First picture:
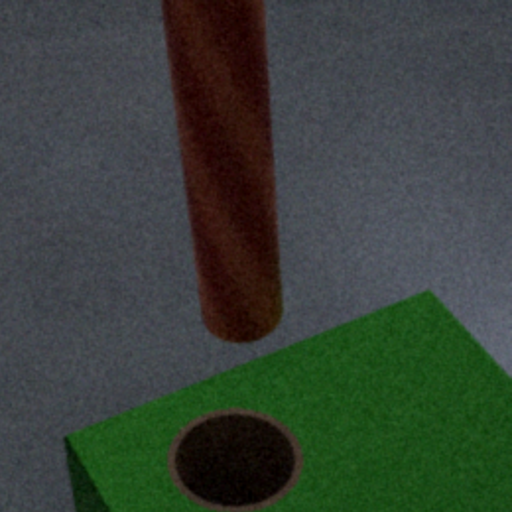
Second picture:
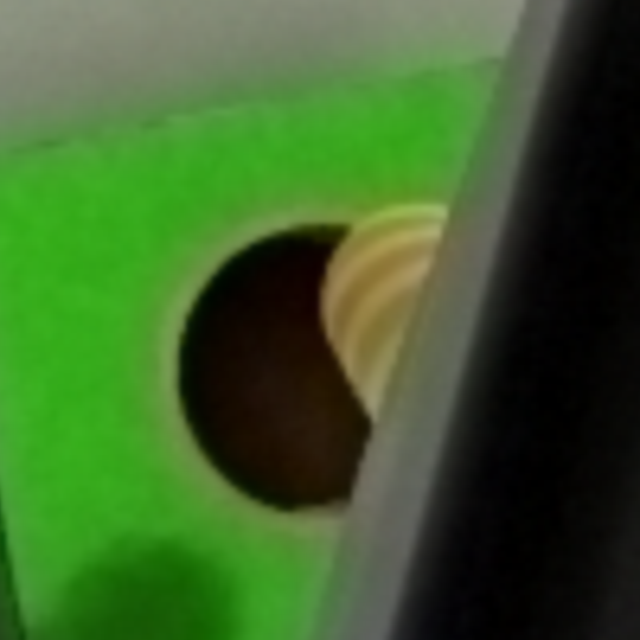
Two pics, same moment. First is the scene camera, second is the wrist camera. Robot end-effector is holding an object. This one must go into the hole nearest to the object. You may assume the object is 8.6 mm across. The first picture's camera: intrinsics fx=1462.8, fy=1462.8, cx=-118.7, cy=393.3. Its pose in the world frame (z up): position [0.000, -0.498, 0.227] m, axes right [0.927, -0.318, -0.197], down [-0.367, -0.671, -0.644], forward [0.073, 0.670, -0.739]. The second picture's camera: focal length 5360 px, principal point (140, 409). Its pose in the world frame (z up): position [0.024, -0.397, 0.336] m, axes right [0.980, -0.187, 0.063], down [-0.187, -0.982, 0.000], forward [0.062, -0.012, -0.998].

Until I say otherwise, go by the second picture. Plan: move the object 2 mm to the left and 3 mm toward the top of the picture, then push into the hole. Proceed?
No. That move goes the wrong way. Tilt the object's tail end 4 deg to the right and 4 deg toward the top of the picture, pivoting on its leading end. Shift the object 2 mm to the left and 3 mm toward the bottom of the picture. Then slide it straight in.
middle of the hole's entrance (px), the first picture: (234, 459)
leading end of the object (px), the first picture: (242, 314)
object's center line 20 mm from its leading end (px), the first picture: (230, 188)
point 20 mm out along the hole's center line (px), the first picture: (230, 346)
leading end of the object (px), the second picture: (421, 302)
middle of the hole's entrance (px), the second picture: (323, 370)
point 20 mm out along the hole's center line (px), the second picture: (368, 367)
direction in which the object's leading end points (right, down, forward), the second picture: [0.00, -0.07, 1.00]
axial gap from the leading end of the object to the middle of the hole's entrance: 21 mm
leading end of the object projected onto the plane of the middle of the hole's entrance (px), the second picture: (368, 311)
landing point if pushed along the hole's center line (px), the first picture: (245, 437)
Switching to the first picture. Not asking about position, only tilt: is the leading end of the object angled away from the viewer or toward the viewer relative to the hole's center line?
away
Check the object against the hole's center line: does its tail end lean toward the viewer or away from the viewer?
toward
